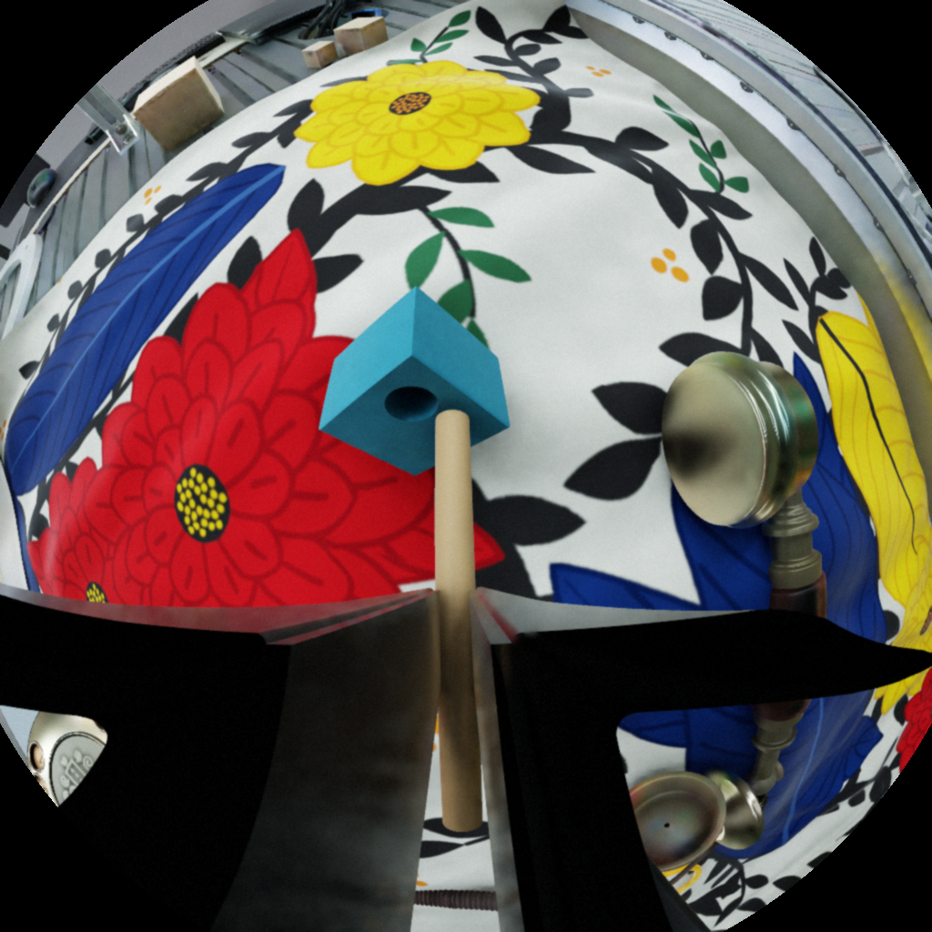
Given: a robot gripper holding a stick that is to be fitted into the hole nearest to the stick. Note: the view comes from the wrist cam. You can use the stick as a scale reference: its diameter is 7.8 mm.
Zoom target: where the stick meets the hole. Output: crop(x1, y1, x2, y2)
crop(360, 310, 600, 550)
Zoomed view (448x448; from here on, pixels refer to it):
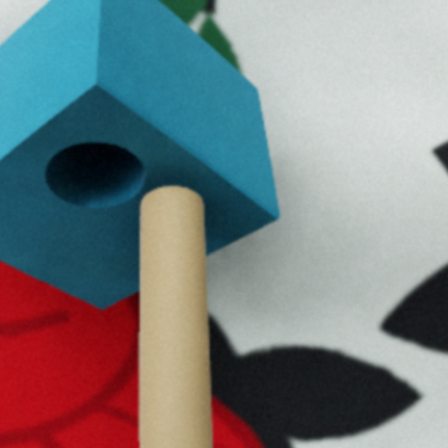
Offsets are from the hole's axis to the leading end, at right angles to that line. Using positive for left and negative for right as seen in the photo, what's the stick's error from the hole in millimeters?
-9.4 mm
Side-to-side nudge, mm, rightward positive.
-9.4 mm
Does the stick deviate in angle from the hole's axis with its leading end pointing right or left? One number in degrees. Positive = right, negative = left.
1.6
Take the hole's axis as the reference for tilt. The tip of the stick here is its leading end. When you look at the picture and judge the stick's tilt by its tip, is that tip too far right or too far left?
The tip is too far right.
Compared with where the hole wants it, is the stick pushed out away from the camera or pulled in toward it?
Pushed out
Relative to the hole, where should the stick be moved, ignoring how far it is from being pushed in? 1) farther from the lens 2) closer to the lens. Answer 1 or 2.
2
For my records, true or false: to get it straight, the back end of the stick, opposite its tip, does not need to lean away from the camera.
True
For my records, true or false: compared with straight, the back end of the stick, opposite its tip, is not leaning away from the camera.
False
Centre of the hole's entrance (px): (95, 176)
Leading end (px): (172, 200)
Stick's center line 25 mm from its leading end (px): (175, 396)
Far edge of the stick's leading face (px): (170, 217)
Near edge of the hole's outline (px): (92, 141)
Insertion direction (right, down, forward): [-0.06, -0.86, 0.51]
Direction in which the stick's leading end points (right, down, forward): [-0.03, -0.91, 0.42]
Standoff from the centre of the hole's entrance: 1.9 mm
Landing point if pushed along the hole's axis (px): (171, 189)
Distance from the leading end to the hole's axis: 9.8 mm
